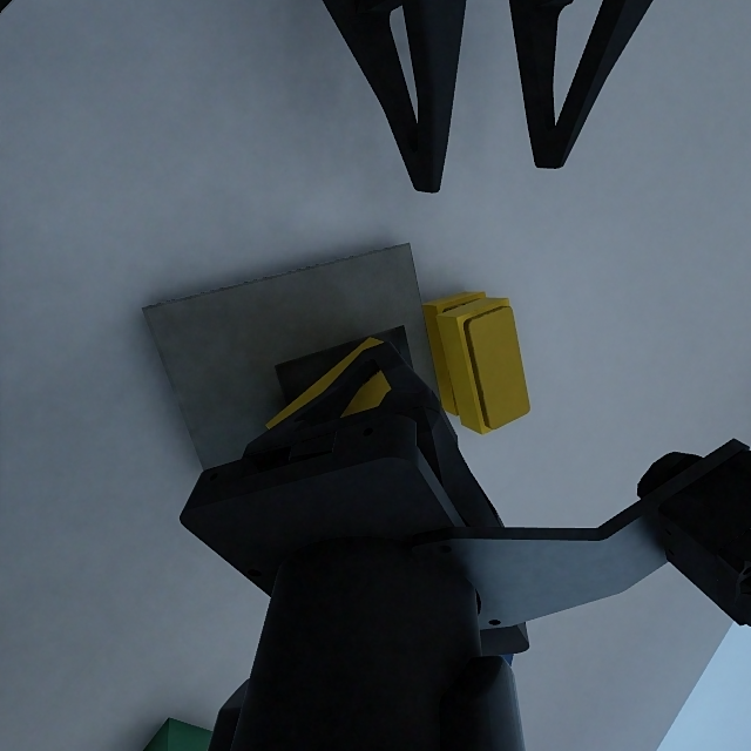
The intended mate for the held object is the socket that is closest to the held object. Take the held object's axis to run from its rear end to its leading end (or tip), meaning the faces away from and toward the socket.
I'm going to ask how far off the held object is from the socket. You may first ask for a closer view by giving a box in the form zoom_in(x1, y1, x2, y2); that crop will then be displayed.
zoom_in(160, 240, 490, 570)
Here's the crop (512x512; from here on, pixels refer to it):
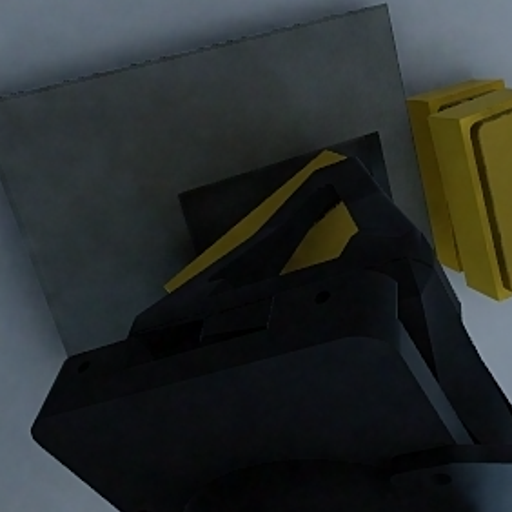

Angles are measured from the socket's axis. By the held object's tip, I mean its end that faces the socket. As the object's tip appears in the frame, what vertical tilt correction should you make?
Tip tilted down

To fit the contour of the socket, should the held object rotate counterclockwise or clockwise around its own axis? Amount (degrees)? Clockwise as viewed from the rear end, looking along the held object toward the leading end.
20.5 deg clockwise

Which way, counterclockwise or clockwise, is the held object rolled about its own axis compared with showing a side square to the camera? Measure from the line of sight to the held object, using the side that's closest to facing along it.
Clockwise

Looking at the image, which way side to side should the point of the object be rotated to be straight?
Right

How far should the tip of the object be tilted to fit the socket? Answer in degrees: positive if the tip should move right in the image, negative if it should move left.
+9.3°

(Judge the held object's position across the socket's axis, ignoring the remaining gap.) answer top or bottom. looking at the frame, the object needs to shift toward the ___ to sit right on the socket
top

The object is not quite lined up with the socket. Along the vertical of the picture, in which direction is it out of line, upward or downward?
Downward
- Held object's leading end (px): (274, 251)
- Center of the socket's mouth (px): (297, 215)
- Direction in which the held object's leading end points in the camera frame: [-0.53, -0.26, 0.81]
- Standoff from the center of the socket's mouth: 6.6 mm
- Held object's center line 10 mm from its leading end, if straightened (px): (284, 259)
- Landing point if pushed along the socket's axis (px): (267, 246)
